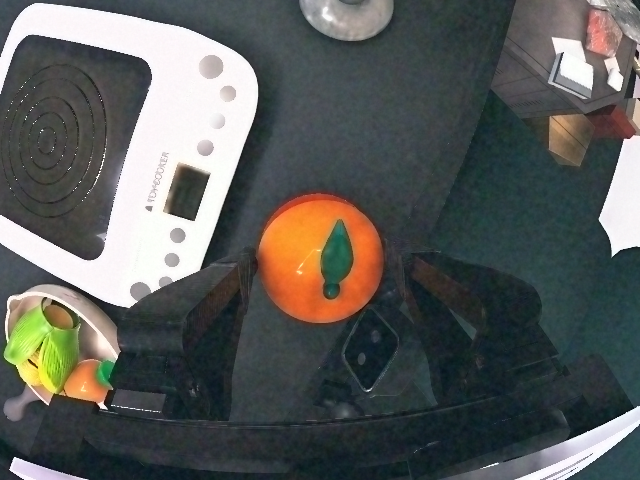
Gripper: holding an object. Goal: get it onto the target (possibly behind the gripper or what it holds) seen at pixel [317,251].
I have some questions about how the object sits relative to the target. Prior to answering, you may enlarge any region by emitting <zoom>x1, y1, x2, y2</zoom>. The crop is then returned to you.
<zoom>210, 170, 440, 400</zoom>
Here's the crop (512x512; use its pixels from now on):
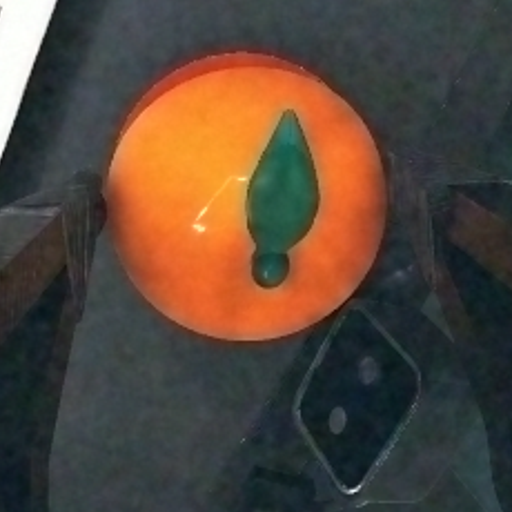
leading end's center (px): [246, 198]
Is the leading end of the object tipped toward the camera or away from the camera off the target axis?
toward
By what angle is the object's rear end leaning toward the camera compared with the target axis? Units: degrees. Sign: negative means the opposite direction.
-11
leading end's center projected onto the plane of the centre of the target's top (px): [240, 179]
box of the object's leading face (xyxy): [106, 65, 379, 309]
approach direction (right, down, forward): [-0.09, -0.25, 0.96]
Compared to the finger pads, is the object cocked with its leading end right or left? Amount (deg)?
4° left
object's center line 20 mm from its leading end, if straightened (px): [256, 230]
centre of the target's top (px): [240, 181]
